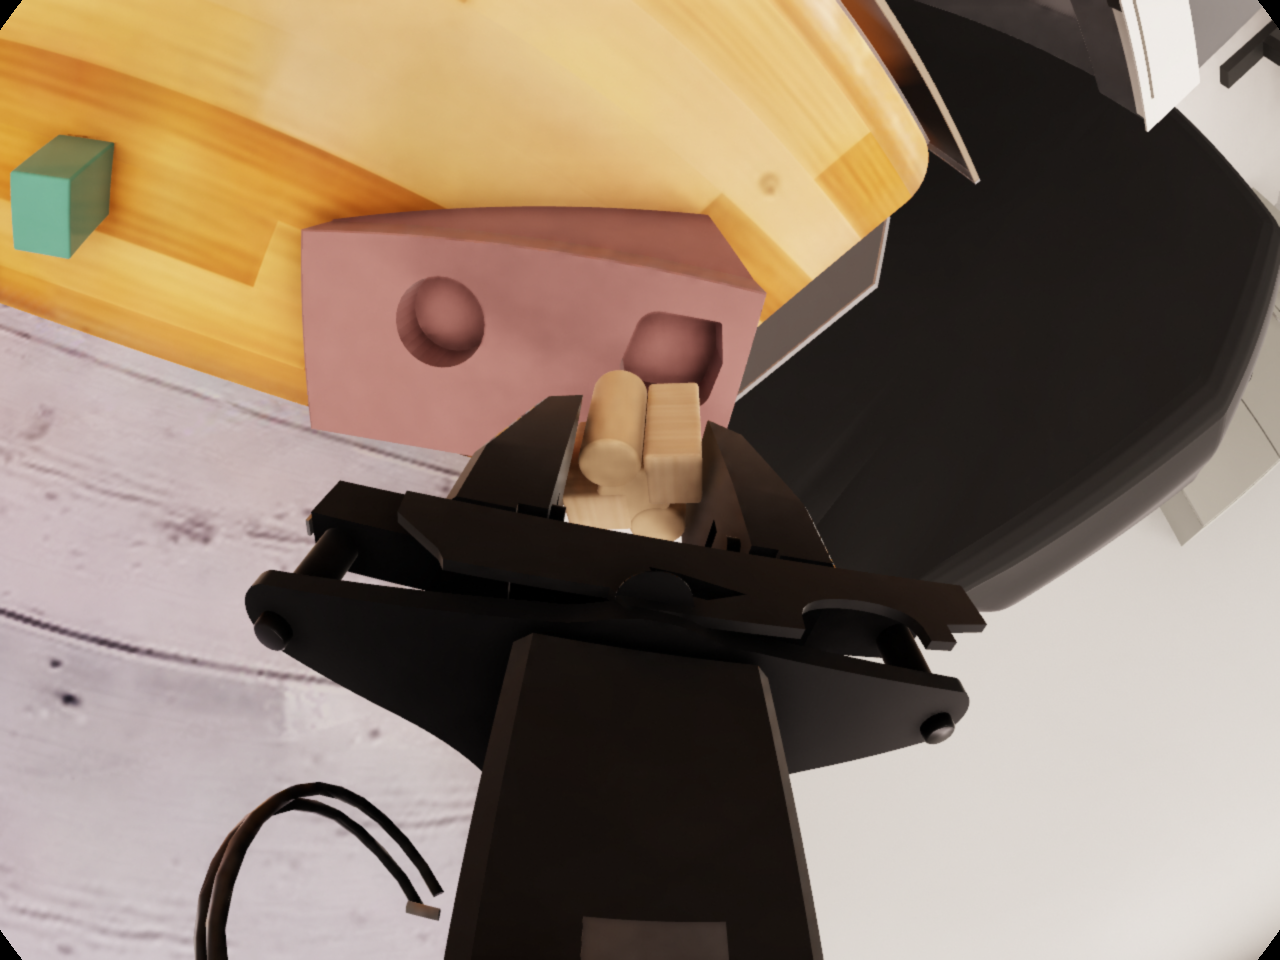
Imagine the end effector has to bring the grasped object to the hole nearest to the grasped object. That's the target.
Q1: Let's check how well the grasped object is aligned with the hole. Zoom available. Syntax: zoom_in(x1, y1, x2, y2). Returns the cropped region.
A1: zoom_in(520, 250, 850, 580)
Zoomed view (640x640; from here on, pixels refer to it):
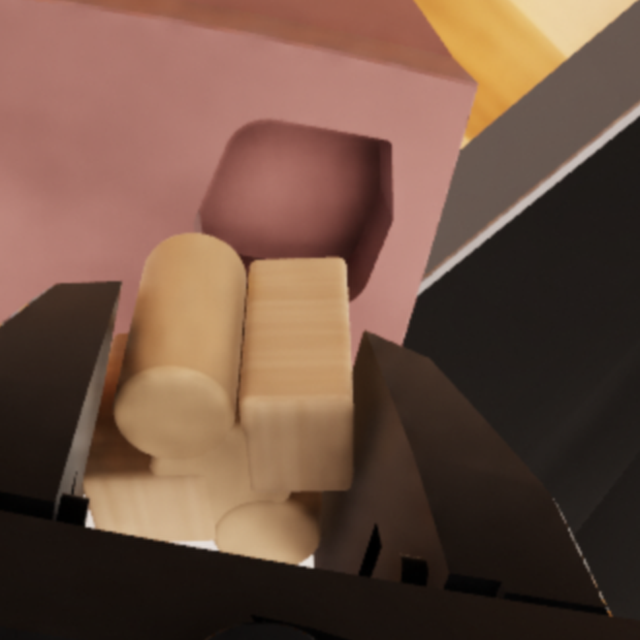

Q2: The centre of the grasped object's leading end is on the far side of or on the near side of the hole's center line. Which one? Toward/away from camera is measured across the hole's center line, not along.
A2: Far side

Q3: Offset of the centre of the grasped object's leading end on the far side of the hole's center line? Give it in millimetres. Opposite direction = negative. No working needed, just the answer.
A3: +2.3

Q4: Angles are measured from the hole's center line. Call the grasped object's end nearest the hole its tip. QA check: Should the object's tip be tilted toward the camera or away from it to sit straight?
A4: The tip should be tilted 9.7° away from the camera.
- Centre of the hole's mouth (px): [295, 214]
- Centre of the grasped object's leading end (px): [231, 330]
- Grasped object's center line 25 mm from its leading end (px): [217, 471]
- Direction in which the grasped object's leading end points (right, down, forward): [0.06, -0.67, 0.74]
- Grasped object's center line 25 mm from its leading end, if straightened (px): [229, 438]
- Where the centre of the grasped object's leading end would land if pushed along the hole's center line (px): [232, 232]
